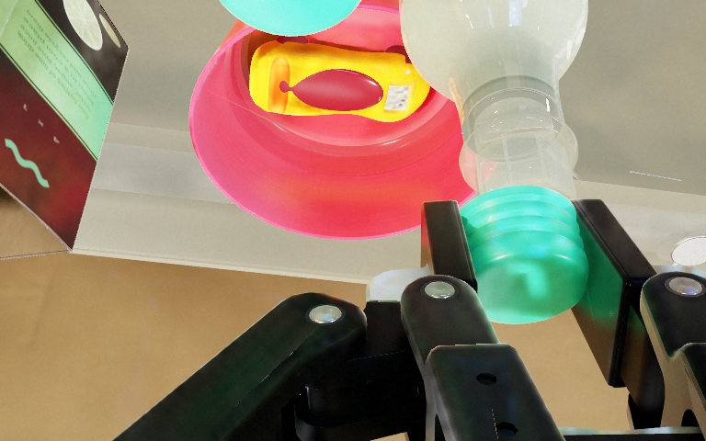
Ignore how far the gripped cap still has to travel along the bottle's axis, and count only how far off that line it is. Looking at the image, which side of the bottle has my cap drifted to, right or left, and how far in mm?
Left, 3.4 mm

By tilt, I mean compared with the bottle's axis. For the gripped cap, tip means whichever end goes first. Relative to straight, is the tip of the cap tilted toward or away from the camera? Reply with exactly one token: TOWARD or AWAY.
TOWARD
